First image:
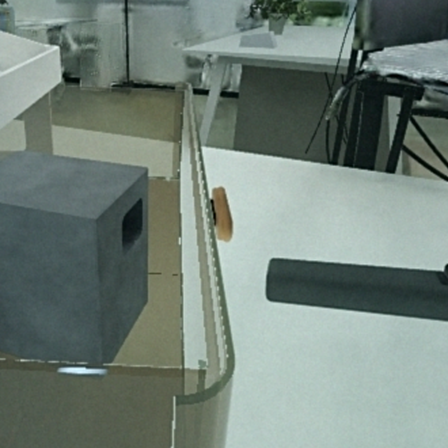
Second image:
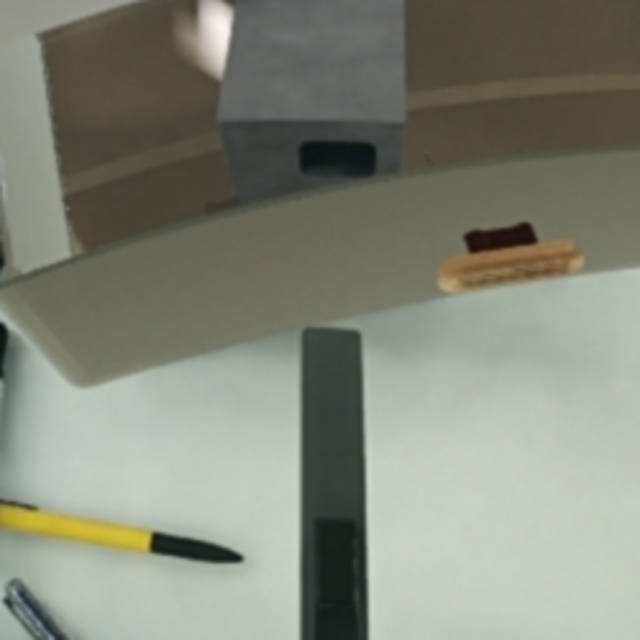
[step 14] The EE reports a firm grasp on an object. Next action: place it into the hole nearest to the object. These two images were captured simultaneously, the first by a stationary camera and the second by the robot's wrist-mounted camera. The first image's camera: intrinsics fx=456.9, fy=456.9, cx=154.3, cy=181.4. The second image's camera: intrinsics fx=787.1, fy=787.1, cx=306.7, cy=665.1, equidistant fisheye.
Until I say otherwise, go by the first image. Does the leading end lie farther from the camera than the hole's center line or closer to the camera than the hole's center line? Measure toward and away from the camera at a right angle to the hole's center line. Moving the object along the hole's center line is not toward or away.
Farther
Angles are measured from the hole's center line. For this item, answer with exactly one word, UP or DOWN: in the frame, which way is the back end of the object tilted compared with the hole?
UP
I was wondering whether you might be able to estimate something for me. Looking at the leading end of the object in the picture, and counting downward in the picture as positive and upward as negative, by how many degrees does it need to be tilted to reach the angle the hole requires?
-6°
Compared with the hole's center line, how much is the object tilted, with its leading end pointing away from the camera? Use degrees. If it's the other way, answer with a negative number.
0
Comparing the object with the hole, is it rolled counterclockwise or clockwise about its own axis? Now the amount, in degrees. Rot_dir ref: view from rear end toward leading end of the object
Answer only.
7° clockwise
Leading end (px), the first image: (266, 278)
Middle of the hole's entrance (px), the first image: (132, 226)
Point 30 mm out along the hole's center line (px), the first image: (228, 242)
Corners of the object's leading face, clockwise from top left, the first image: (267, 255), (266, 282), (264, 303), (265, 274)
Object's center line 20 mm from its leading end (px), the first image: (339, 285)
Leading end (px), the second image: (330, 334)
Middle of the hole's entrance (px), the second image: (337, 159)
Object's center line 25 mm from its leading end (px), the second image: (331, 438)
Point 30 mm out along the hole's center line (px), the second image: (332, 267)
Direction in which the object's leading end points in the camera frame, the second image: [0.00, -0.99, 0.11]
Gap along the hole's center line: 41.8 mm
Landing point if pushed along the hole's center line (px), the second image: (337, 183)
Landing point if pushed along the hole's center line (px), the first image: (132, 253)
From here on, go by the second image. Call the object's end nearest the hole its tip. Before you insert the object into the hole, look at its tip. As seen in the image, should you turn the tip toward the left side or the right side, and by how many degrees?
The right side, 3 degrees
